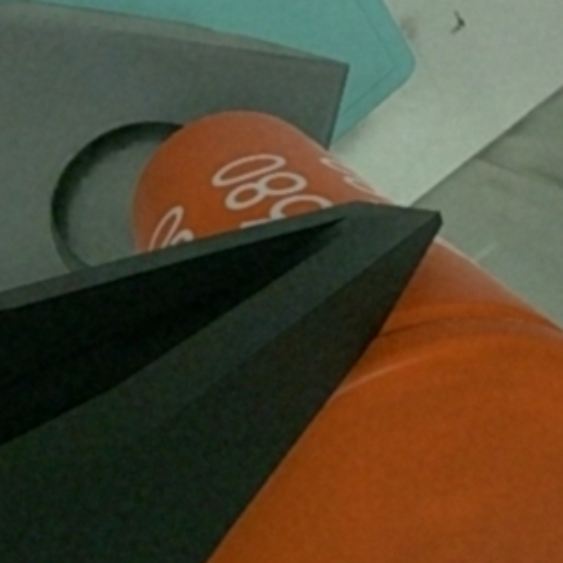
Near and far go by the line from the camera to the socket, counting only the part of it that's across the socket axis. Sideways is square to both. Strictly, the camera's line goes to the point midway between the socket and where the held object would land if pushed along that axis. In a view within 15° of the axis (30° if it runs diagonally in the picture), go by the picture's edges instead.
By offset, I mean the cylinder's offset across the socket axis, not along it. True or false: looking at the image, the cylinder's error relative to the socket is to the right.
True

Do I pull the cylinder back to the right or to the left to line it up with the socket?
left

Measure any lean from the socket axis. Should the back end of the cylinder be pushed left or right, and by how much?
Right, 3°

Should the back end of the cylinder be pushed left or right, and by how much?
Right, 3°
